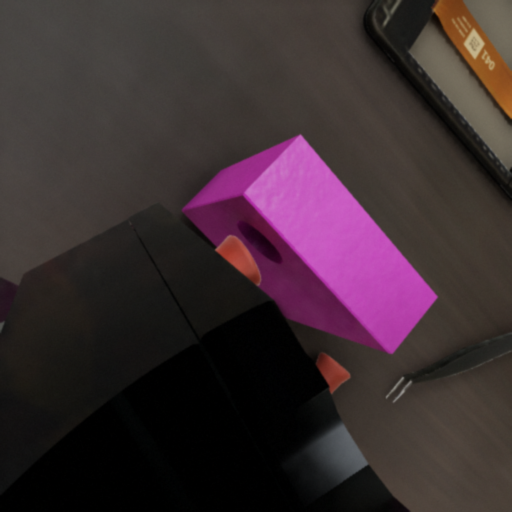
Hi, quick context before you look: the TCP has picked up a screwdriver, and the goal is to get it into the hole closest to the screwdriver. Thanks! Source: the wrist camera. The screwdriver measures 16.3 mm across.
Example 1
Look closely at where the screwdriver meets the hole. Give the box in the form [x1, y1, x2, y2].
[200, 190, 300, 290]
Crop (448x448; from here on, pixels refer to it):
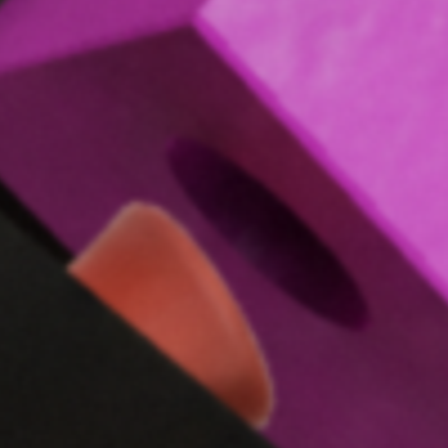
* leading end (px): [206, 309]
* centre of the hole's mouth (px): [266, 235]
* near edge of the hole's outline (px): [290, 208]
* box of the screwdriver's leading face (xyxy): [137, 197, 279, 420]
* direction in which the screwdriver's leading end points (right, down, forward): [0.83, -0.50, 0.24]
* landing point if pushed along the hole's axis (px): [280, 230]

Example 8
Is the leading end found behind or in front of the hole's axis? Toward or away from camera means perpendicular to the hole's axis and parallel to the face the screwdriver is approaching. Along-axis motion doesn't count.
in front

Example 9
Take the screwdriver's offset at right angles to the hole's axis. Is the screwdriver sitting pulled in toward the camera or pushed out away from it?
Pulled in toward the camera, 3.4 mm.

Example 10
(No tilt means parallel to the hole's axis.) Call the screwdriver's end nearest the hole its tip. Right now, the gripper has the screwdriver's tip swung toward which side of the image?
Right

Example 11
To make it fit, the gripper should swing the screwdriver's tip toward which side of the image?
Left

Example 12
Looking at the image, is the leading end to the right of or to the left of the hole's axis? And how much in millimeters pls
0.5 mm right

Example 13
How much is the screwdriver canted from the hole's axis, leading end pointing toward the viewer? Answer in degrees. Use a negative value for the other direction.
-1
